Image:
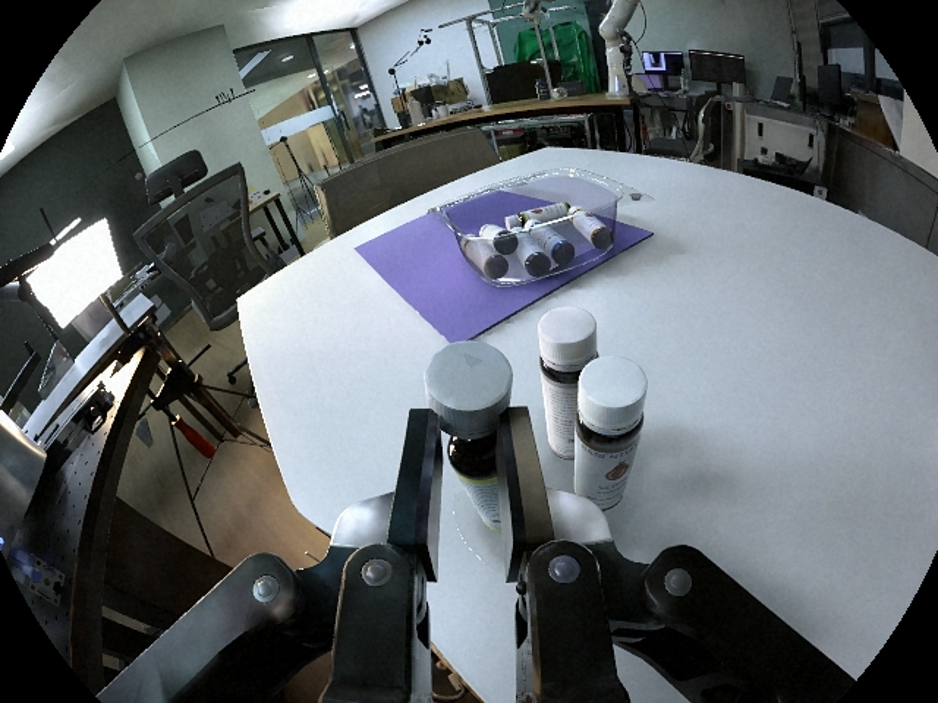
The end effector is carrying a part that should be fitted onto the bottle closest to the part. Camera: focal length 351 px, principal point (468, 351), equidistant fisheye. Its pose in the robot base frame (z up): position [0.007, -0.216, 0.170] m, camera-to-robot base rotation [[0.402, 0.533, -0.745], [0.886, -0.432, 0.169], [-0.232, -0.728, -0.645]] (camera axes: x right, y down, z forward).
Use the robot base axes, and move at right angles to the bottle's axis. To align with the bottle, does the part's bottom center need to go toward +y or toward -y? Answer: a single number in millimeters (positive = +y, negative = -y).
0
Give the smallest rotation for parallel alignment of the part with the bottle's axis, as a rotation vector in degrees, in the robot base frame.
[9, -13, 0]
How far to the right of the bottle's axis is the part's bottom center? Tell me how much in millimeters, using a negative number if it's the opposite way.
1
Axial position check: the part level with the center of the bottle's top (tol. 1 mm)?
no
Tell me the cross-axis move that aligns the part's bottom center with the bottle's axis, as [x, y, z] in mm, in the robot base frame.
[-3.7, -0.4, 0.0]
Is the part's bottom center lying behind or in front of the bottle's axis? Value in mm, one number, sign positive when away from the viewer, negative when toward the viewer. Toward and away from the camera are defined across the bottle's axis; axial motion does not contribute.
-4
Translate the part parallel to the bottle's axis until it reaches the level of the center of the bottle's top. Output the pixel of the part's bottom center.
(481, 437)
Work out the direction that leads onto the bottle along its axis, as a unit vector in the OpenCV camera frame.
[0.23, 0.73, 0.65]
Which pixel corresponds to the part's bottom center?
(468, 403)
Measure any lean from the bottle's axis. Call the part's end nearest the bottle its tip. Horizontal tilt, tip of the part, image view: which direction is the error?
Left
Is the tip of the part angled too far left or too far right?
Too far left
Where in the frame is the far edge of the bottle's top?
(468, 411)
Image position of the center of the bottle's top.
(475, 429)
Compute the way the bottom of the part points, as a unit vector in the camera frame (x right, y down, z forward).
[0.00, 0.65, 0.76]
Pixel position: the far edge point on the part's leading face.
(458, 372)
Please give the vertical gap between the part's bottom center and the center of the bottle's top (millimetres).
17 mm
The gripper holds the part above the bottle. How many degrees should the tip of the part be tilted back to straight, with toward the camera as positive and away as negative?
+12°
